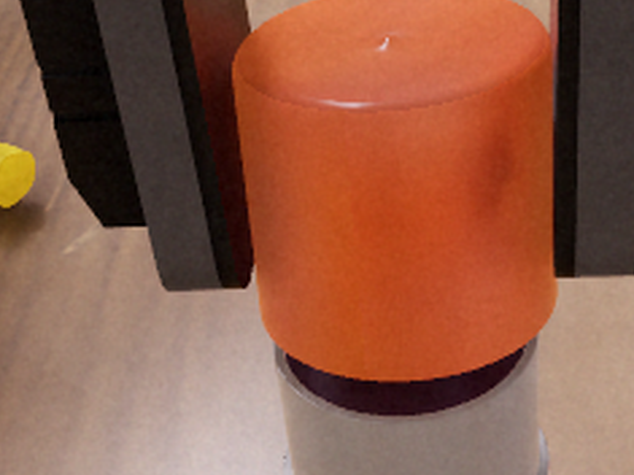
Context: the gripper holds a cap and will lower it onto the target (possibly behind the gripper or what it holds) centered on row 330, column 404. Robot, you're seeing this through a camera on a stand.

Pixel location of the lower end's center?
[407, 295]
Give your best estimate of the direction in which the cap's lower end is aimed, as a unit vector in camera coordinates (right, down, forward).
[0.10, 0.80, 0.59]
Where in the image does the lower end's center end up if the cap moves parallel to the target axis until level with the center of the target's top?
[409, 327]
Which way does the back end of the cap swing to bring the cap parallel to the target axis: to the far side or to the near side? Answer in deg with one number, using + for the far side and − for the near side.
-6
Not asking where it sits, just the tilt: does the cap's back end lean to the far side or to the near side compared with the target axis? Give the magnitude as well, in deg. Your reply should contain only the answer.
far side, 6 deg
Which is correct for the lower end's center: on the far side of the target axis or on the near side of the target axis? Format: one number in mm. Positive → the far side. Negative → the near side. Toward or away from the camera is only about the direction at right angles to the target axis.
+0.3
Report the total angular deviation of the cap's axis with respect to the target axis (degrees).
6 deg
